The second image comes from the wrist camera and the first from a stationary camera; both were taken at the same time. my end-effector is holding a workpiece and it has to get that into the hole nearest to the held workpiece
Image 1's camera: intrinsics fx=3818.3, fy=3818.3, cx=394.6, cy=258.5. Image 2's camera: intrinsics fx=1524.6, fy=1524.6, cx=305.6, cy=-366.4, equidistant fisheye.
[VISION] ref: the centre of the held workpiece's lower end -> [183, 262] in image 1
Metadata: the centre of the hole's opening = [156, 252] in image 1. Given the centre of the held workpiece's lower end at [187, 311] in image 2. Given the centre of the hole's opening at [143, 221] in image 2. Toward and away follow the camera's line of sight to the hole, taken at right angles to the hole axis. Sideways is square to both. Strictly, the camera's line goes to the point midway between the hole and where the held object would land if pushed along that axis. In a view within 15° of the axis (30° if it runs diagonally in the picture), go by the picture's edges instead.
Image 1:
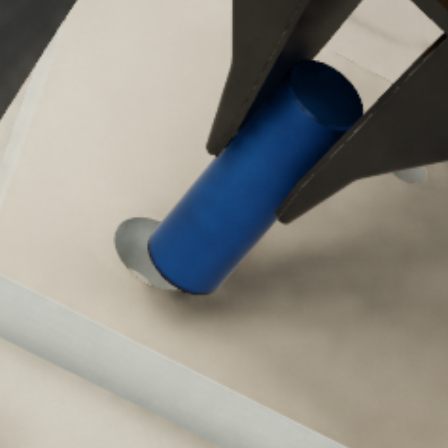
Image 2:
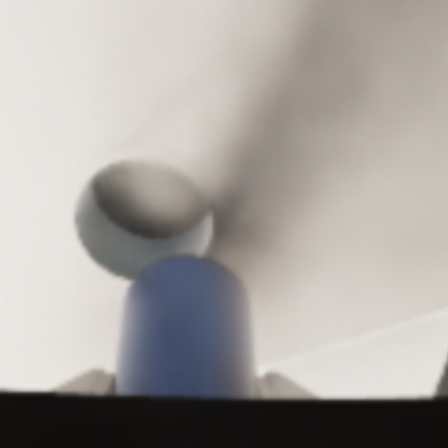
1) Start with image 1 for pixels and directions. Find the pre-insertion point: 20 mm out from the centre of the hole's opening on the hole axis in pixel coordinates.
[204, 184]
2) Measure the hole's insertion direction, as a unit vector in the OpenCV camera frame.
[-0.48, 0.62, 0.62]
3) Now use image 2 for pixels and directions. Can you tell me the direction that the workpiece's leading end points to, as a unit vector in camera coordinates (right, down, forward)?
[-0.06, 0.00, 1.00]
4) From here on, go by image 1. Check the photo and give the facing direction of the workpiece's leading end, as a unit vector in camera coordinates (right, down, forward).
[-0.53, 0.59, 0.61]
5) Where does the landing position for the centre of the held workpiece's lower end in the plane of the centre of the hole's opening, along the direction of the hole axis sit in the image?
[161, 293]
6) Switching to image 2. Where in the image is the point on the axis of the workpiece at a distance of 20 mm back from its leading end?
[185, 387]
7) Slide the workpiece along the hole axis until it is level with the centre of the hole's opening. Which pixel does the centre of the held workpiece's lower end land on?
[193, 279]
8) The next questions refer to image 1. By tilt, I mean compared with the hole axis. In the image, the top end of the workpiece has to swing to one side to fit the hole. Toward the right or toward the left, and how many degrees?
Toward the left, 4°
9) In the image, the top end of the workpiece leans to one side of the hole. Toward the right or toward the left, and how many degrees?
Toward the right, 4°
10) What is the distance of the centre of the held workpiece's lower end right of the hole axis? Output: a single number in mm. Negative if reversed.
5.1
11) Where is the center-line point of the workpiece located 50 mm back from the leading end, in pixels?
[325, 94]
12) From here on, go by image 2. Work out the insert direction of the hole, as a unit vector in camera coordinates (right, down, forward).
[0.00, -0.02, 1.00]
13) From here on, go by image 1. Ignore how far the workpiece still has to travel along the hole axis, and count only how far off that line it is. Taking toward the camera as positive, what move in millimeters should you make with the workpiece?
-8.7 mm
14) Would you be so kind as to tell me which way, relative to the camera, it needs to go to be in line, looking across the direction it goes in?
Away from the camera
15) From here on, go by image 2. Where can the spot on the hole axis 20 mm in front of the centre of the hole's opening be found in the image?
[124, 289]
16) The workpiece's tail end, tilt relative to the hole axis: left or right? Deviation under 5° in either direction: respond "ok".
ok
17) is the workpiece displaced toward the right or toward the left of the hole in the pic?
toward the right
